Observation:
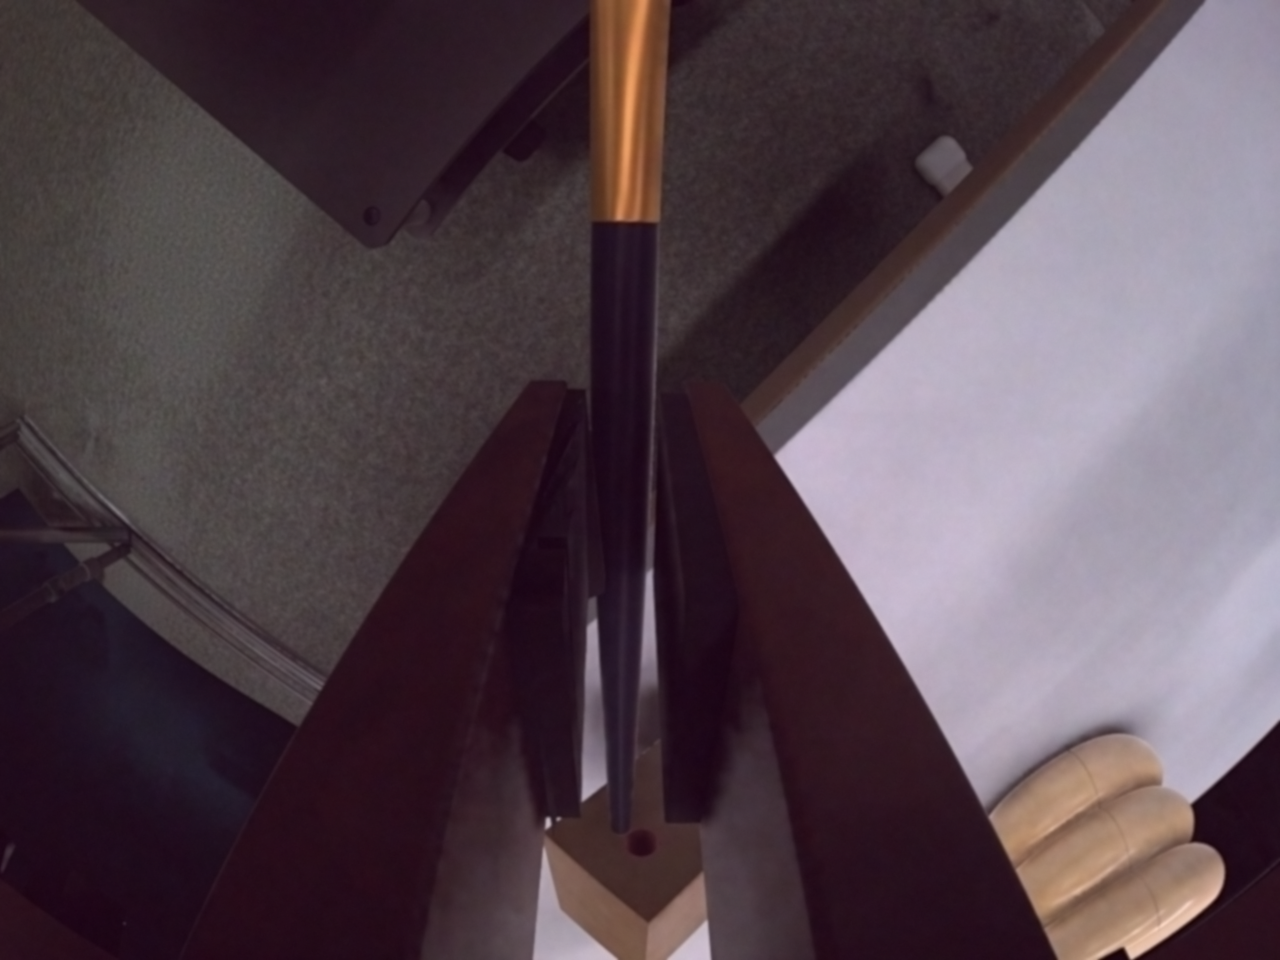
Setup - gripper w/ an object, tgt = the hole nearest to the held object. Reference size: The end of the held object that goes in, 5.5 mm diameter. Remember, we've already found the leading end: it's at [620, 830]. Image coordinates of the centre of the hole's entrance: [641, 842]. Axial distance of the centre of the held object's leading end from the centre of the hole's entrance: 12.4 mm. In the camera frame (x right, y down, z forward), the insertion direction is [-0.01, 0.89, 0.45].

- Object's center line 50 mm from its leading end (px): [620, 660]
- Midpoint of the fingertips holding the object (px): [625, 492]
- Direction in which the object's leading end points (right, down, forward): [-0.02, 0.90, 0.44]
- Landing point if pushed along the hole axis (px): [621, 856]

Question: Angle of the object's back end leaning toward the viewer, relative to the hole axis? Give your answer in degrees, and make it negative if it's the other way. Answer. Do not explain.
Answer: -1

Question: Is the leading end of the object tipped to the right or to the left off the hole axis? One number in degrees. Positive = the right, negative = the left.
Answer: 0

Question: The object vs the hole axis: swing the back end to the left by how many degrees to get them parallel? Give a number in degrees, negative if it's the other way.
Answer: 0

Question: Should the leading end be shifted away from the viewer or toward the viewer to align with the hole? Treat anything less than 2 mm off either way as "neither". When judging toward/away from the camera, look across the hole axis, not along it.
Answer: Away

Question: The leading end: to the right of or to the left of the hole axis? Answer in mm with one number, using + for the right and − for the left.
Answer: -4.4

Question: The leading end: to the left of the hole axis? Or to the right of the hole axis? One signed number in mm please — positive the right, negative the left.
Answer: -4.4
